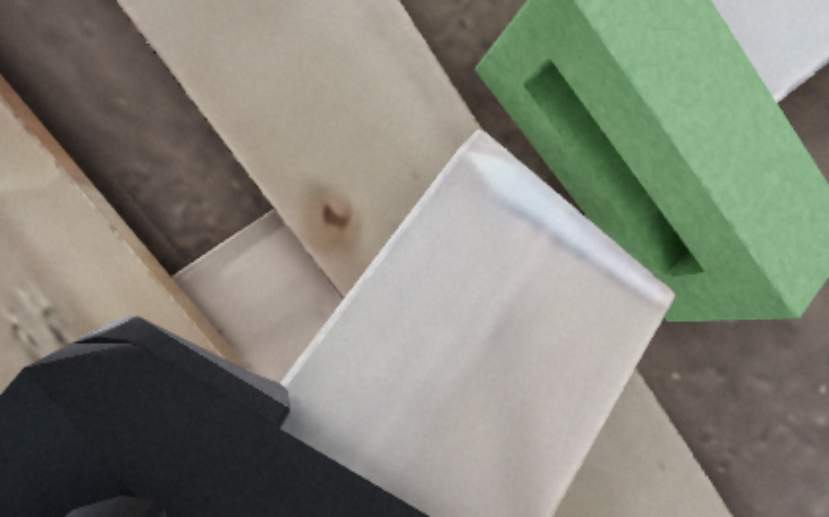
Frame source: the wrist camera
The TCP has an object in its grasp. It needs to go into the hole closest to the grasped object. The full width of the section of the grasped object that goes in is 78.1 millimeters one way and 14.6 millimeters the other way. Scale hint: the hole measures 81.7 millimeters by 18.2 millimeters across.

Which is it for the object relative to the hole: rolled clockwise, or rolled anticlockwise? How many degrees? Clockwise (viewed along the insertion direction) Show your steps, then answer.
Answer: Across its leading end, its midline runs from (475, 133) to (662, 295)
Matched to the hole, that would run from (475, 133) to (662, 295)
So it's rolled about 0°
Final answer: 0°
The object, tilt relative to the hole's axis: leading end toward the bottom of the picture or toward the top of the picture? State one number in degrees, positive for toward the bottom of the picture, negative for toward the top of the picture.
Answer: -12
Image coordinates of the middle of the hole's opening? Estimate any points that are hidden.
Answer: (613, 178)
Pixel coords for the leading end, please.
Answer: (575, 219)
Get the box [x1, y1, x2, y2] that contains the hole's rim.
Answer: [522, 57, 705, 277]
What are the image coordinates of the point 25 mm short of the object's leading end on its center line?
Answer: (532, 286)
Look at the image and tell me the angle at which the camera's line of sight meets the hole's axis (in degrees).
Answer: 54°
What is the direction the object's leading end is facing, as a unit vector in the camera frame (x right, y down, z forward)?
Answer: [0.53, -0.80, 0.29]
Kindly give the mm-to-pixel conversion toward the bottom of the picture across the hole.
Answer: 3.1
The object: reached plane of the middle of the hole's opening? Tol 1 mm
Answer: no
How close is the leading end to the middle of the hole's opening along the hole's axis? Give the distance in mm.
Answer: 21.9 mm
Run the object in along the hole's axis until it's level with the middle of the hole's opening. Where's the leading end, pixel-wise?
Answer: (618, 177)
